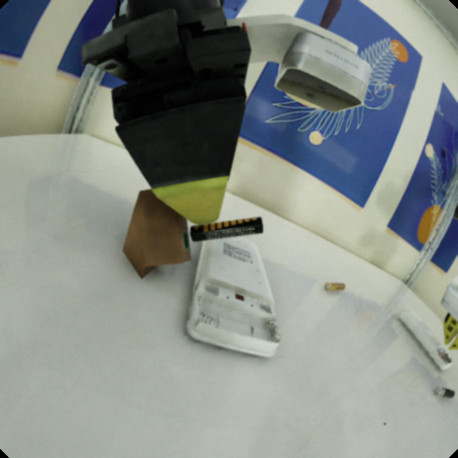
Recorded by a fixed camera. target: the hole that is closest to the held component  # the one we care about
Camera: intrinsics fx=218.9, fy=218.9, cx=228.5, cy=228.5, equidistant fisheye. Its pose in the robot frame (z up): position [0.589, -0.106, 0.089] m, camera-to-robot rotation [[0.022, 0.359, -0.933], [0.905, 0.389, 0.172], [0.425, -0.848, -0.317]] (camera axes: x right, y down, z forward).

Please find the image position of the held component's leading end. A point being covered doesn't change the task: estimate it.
[190, 234]
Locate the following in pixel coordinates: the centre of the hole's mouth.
[186, 240]
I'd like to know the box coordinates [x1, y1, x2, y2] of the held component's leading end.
[188, 226, 192, 242]
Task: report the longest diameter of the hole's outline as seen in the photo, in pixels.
18
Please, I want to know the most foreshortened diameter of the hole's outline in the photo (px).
4
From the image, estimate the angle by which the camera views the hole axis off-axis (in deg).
77
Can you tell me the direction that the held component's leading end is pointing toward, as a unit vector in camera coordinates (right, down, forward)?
[-0.99, 0.13, 0.09]
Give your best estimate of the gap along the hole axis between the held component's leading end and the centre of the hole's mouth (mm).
3.6
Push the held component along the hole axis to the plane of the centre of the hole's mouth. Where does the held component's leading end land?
[184, 234]
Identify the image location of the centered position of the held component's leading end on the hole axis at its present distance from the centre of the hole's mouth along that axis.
[191, 239]
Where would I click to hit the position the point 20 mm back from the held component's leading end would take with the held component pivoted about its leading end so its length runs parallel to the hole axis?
[222, 230]
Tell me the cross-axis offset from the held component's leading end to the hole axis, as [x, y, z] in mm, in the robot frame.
[0.1, 1.9, -3.0]
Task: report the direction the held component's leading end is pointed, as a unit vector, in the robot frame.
[-0.06, -0.83, -0.56]
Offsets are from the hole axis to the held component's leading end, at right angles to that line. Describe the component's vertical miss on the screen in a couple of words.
Too far up
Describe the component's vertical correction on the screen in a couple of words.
Move it down
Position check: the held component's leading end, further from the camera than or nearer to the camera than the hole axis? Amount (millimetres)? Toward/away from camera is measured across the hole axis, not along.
Can't tell exactly from this view: somewhere between 12.0 mm nearer and 1.0 mm further. I'd look again from closer, or from another side.
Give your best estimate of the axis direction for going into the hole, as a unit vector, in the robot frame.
[0.00, -0.85, -0.53]
